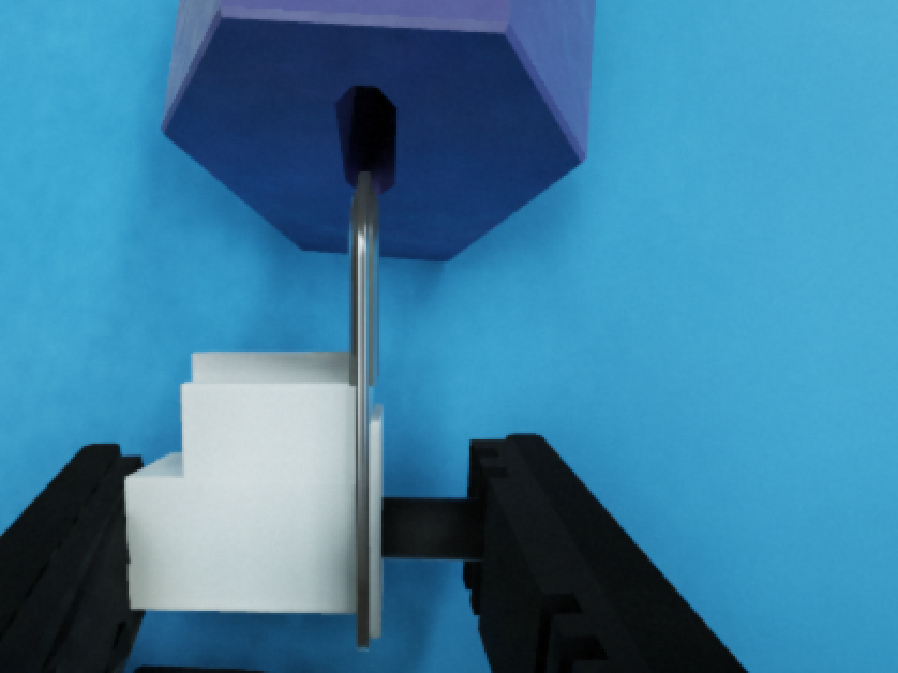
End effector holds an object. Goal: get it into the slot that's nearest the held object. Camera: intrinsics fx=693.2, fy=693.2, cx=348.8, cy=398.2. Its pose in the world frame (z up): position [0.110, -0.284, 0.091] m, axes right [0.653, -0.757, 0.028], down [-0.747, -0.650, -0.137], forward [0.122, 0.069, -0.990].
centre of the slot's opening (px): (368, 148)
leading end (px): (365, 174)
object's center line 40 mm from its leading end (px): (366, 605)
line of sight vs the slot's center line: 62°
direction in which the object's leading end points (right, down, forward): [0.00, -1.00, -0.09]
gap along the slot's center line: 3.8 mm
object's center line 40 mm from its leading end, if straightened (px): (316, 633)
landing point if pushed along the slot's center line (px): (369, 135)

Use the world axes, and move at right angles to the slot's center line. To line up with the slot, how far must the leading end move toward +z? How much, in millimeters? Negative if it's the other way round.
-2.4

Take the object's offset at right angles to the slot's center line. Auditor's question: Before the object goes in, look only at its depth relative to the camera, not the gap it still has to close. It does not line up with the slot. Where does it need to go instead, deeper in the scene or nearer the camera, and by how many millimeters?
Deeper in the scene, 2.4 mm

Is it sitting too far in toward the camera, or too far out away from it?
Too far in toward the camera

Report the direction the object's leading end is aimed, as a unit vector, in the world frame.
[0.73, 0.64, 0.22]

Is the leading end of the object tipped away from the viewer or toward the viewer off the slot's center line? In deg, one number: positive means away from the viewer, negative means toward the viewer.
-13

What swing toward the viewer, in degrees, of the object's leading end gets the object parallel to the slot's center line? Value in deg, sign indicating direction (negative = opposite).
-13

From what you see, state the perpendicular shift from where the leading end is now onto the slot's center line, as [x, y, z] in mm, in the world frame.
[0.0, 0.0, -2.4]
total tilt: 14°
